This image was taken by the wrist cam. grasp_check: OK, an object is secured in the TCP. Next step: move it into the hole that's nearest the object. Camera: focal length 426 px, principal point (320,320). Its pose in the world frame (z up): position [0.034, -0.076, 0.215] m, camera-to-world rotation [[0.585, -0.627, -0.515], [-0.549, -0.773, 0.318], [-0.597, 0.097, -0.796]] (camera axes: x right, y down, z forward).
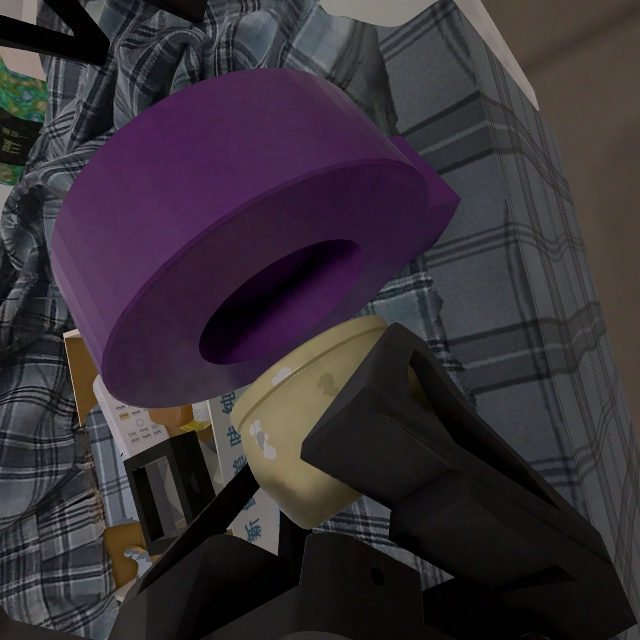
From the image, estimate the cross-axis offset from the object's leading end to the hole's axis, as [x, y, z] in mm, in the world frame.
[5.8, 0.0, -3.5]
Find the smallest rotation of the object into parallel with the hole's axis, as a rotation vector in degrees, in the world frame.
[0, 0, 0]
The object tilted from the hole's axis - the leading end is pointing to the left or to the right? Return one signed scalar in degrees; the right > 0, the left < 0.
0
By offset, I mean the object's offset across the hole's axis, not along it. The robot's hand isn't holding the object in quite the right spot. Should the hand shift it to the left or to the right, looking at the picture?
It should shift it to the right.
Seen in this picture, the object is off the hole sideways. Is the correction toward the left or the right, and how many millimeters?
Toward the right, 6.7 mm
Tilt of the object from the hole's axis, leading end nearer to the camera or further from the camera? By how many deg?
0 degrees
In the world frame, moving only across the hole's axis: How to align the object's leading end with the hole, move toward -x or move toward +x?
+x
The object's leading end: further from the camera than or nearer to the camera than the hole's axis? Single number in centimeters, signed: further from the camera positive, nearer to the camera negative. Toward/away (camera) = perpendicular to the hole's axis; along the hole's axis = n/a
0.07
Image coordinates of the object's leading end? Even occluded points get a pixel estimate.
(309,370)
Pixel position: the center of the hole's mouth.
(287,307)
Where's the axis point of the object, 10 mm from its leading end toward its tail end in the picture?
(323,391)
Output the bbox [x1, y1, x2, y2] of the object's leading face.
[229, 312, 382, 422]
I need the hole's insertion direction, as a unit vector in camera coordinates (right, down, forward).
[-0.55, -0.77, 0.32]
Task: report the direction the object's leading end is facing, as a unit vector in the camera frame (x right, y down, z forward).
[-0.55, -0.77, 0.32]
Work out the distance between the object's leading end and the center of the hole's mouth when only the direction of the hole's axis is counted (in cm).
2.71
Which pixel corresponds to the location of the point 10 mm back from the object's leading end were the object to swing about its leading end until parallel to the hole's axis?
(323,391)
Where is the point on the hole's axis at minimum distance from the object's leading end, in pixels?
(323,360)
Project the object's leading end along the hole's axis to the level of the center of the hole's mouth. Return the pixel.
(273,317)
